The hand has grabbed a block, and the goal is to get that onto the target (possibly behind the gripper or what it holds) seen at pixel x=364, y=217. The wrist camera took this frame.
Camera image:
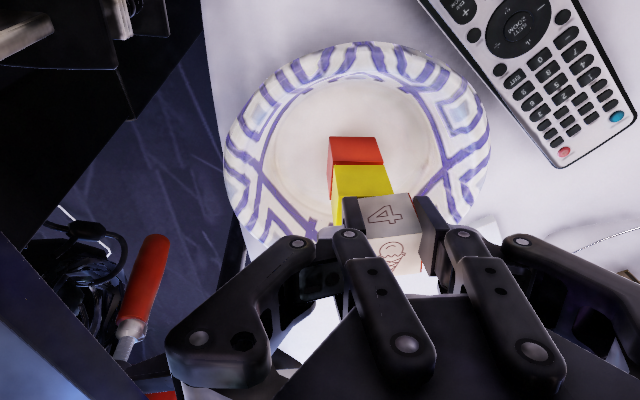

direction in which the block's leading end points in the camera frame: [-0.04, -0.63, 0.78]
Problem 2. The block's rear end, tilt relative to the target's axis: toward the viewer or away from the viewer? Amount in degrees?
toward, 1°
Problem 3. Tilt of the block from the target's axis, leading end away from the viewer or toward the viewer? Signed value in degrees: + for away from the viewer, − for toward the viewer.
1
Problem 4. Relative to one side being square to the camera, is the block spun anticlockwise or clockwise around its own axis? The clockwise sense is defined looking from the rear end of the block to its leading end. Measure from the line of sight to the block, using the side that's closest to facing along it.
clockwise
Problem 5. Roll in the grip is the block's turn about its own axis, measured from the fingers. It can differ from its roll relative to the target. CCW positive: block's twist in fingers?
+7°
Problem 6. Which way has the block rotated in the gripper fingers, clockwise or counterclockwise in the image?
Counterclockwise
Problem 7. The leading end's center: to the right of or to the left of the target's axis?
right
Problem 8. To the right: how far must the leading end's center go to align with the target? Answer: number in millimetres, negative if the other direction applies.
-8.1
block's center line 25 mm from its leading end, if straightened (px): (389, 252)
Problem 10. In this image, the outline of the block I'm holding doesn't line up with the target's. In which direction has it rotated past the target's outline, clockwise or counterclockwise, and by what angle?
Counterclockwise, 9°.
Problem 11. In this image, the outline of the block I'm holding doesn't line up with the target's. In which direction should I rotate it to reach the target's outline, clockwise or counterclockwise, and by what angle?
Clockwise, 9°.
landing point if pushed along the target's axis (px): (379, 213)
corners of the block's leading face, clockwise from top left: (349, 199), (408, 191), (407, 231), (353, 238)
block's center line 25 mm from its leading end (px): (389, 251)
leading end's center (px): (379, 216)
